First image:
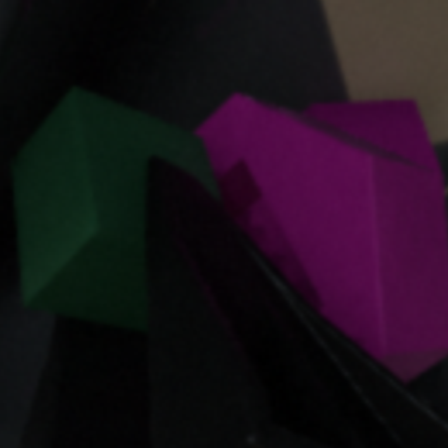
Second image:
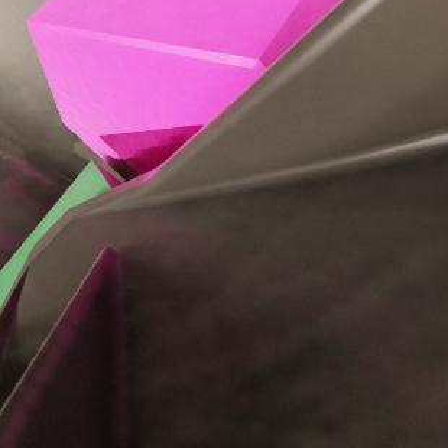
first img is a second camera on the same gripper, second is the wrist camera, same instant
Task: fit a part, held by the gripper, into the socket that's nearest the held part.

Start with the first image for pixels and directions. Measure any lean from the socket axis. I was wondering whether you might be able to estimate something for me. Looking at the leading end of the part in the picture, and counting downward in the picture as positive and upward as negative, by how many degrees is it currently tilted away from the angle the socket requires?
+10°

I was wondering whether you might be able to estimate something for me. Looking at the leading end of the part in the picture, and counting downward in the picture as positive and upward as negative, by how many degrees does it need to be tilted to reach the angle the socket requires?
-10°

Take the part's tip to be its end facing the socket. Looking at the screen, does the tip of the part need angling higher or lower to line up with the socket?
Higher

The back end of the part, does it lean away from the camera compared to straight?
Yes

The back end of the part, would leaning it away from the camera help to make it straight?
No

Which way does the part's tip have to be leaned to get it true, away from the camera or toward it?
Away

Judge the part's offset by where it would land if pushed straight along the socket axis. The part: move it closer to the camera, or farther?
Closer

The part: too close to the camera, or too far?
Too far

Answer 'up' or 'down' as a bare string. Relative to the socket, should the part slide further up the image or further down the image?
down
